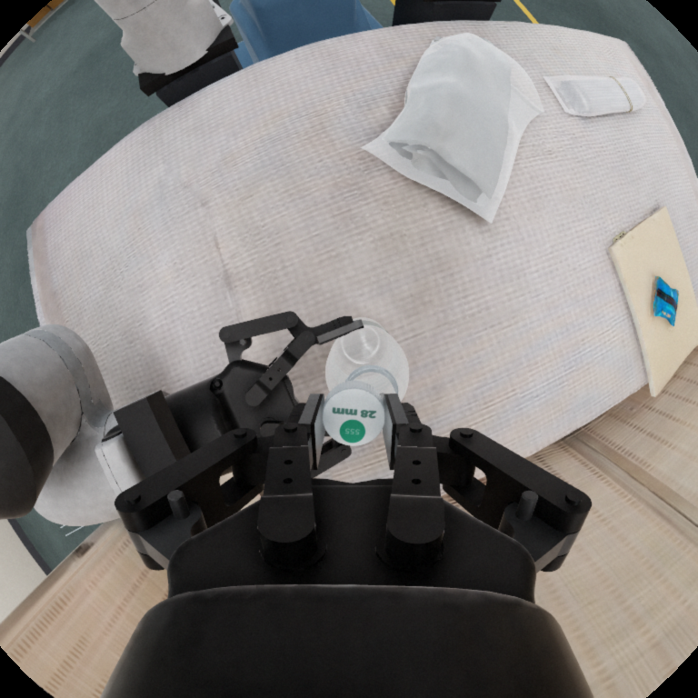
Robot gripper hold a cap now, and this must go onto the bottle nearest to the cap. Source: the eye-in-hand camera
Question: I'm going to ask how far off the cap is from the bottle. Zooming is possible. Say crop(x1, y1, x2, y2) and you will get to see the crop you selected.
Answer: crop(280, 340, 420, 480)
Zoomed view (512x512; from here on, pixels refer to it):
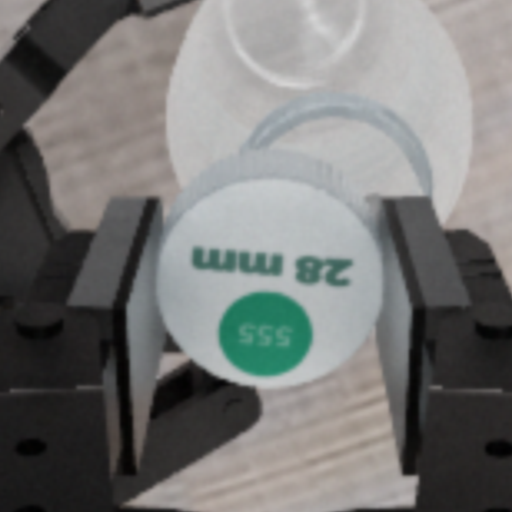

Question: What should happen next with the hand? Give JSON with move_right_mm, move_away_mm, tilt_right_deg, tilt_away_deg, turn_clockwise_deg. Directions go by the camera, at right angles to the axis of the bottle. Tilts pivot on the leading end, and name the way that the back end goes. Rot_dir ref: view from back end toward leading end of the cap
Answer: {"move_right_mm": 10.0, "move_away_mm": -1.9, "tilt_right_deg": 0, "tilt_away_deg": 0, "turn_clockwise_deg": 0}

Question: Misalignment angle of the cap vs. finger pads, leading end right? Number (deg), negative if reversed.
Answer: 0

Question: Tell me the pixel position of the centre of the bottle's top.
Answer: (338, 225)

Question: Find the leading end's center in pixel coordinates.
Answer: (270, 252)

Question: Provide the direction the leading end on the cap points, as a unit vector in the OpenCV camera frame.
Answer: [0.01, -0.14, 0.99]

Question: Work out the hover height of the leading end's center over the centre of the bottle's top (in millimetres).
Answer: 4 mm

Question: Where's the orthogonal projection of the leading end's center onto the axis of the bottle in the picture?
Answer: (339, 234)

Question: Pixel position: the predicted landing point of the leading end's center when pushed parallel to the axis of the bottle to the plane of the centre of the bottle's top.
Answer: (270, 243)
